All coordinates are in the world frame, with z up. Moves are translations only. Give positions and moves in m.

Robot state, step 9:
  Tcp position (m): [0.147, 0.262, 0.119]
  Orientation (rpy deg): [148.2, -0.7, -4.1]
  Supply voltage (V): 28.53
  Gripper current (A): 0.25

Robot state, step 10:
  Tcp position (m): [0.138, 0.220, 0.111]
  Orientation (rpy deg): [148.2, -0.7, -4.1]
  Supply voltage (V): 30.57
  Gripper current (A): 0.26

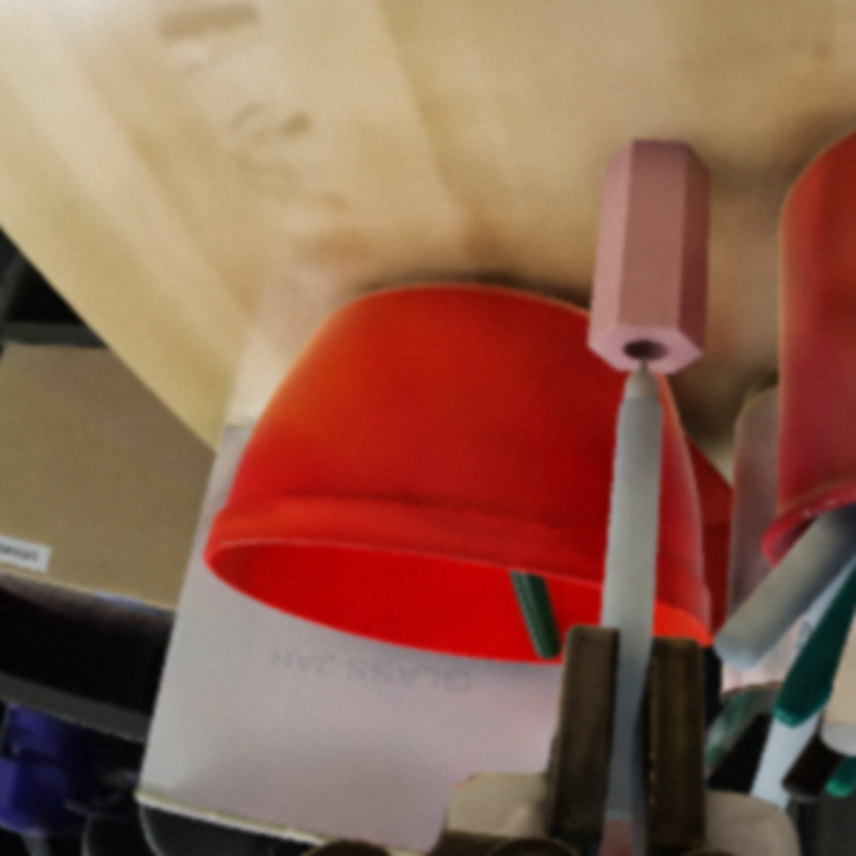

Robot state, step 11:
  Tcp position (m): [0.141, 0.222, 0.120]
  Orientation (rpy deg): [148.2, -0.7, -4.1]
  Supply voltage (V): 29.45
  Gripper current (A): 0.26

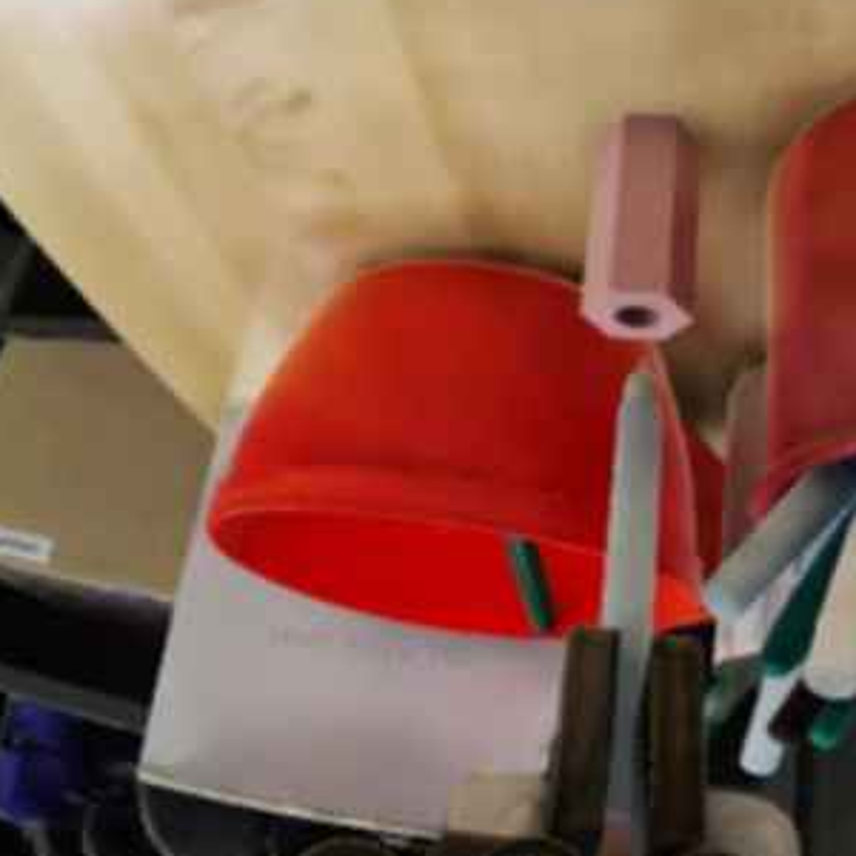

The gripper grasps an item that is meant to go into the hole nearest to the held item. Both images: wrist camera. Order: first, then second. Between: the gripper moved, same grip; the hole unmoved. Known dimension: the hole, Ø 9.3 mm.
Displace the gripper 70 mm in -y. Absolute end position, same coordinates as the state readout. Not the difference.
[0.141, 0.152, 0.120]
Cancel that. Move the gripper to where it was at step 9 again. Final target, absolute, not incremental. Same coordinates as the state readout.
[0.147, 0.262, 0.119]
